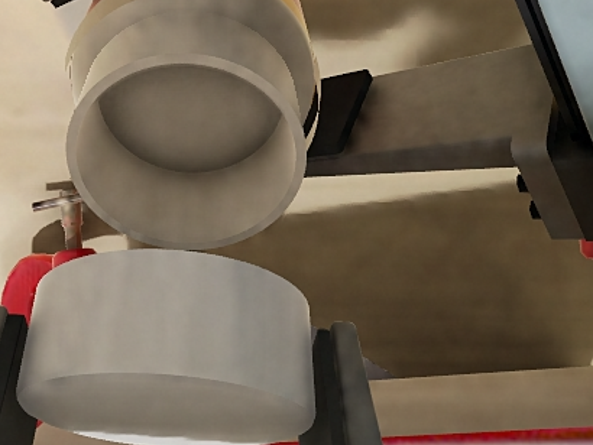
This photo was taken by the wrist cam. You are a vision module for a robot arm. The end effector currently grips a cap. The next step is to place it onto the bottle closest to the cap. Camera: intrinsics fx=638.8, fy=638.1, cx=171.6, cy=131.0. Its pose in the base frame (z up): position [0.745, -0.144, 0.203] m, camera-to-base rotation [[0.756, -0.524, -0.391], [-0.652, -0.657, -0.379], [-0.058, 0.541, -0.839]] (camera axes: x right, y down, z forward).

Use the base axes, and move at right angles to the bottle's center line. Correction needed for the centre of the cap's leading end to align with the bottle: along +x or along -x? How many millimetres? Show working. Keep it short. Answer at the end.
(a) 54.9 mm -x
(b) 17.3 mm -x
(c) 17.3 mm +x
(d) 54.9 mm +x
Move right ≈ 0.5 mm, along [0.72, -0.69, 0.00]
Move farther from the camera ≈ -24.6 mm, along [-0.69, -0.72, 0.00]
x: 0.5 × 0.72 + -24.6 × -0.69 = 17.3 mm
Answer: c

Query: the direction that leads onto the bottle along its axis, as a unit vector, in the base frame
[0.00, 0.00, -1.00]

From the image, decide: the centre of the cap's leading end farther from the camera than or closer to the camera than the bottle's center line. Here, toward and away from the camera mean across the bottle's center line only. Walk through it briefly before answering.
Leading end at (171, 310), bottle at (184, 162)
Gap along the axis ≈ 15.1 mm
Pushed straight on, it lands at (175, 255)
Its miss has a component of 93.3 px farther from the camera
Scale that way ≈ 3.79 px/mm
Offset = 93.3 / 3.79 = 24.6 mm
Answer: Farther

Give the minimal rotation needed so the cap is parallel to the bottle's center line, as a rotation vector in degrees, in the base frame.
[-15, 14, 0]

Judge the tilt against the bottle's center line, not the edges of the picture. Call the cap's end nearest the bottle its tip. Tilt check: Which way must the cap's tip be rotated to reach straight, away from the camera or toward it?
The tip must be rotated 20° away from the camera.

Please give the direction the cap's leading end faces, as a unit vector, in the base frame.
[0.24, 0.26, -0.94]

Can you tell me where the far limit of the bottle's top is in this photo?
(178, 251)

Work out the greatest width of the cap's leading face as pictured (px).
273

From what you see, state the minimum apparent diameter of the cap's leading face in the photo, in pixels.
103

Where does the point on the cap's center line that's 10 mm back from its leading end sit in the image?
(167, 362)

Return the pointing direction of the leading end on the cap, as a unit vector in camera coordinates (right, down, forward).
[0.07, -0.80, 0.60]

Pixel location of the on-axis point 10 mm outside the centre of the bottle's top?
(182, 194)

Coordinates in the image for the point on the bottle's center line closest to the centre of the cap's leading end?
(181, 212)

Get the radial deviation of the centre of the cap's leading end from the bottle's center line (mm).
24.6
